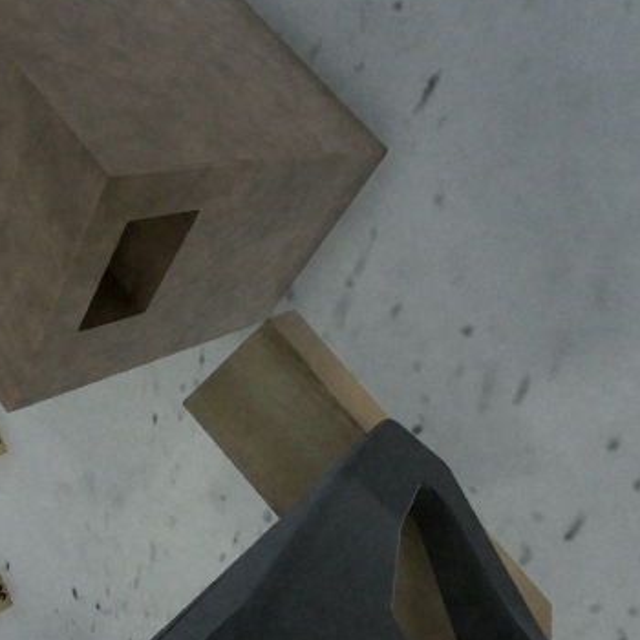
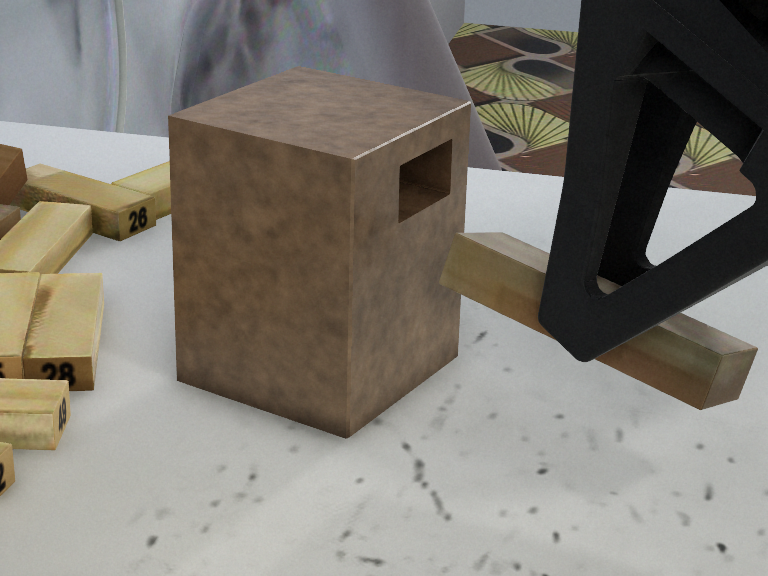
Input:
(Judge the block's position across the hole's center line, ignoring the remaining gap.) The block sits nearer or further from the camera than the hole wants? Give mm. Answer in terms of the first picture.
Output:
Further, 14.1 mm.
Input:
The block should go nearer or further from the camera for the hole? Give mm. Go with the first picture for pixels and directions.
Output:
Nearer, 14.1 mm.
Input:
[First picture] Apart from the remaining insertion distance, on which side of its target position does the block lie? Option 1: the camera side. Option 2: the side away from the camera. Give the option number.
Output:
2
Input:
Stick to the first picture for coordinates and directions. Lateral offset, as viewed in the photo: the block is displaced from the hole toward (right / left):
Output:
Right
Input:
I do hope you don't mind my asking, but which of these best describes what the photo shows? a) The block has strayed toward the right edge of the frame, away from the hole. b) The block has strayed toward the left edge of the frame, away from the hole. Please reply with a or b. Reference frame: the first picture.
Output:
a
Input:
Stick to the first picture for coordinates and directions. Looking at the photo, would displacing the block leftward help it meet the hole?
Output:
Yes
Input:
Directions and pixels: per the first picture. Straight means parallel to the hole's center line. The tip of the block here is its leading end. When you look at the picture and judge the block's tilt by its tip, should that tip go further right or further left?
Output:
The tip should go further right.
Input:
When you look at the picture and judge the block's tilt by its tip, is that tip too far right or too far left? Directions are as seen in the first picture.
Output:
The tip is too far left.
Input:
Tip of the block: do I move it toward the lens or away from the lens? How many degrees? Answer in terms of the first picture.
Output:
Away from the lens, 9°
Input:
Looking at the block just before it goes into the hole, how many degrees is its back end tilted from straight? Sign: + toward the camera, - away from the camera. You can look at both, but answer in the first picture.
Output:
-9°
